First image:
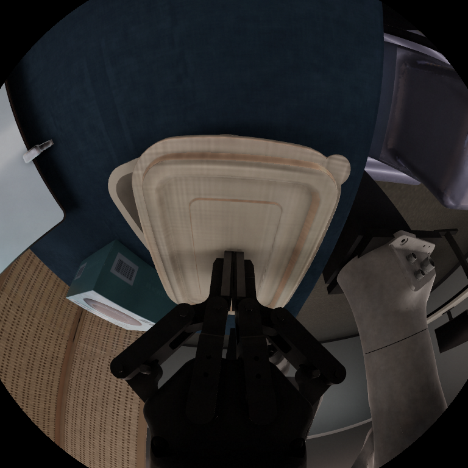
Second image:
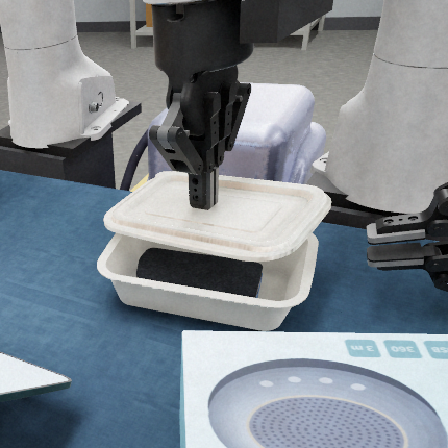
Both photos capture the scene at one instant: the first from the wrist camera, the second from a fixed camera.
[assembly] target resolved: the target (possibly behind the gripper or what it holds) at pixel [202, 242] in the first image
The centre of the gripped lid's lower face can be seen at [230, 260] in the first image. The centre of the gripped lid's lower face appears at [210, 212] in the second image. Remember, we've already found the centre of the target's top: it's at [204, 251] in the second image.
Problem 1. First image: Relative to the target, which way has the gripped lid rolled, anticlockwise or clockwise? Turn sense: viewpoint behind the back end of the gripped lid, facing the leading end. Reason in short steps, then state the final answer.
Across its leading end, its midline runs from [152, 253] to [308, 263]
Matched to the target, that would run from [159, 266] to [313, 249]
So it's rolled about 15° clockwise
Final answer: clockwise
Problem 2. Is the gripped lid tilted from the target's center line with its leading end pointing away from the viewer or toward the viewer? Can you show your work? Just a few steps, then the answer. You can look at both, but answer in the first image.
If it were straight, the gripped lid would be seen about 55° from end-on
It's seen about 50° from end-on
Its back end leans 55 - 50 = 5° toward the viewer, so its leading end points away from the viewer
Final answer: away
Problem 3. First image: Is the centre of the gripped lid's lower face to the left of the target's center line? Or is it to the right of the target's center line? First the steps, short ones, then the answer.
Leading end at [230, 260], target at [202, 242]
Gap along the axis ≈ 25.1 mm
Pushed straight on, it lands at [232, 236]
Its miss has a component of 28.5 px to the right
Scale that way ≈ 1.12 px/mm
Offset = 28.5 / 1.12 = 25.4 mm
Final answer: right
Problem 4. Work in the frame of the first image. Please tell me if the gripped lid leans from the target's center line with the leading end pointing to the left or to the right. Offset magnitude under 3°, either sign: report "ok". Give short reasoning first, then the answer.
Leading end at [230, 260]
10 mm back along its center line: [230, 270]
If it were straight, that would be at [230, 270]
The difference has a component of 0.2 px to the left
At about 1.33 px/mm, that's 0.2 / 1.33 = 0.2 mm
Its back end leans asin(0.2 / 10) = 1° that way, so its leading end points to the right
Final answer: ok
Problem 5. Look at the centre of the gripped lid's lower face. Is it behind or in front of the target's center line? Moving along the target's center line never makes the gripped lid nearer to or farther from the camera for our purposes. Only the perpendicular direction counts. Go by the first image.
in front
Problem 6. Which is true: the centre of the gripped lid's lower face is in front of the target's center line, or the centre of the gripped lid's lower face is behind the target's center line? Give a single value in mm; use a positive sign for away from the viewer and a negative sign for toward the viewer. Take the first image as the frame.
-13.2
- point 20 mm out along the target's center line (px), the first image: [199, 260]
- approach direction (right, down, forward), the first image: [0.03, -0.73, 0.68]
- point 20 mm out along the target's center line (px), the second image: [206, 233]
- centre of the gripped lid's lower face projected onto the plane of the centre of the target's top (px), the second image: [208, 235]
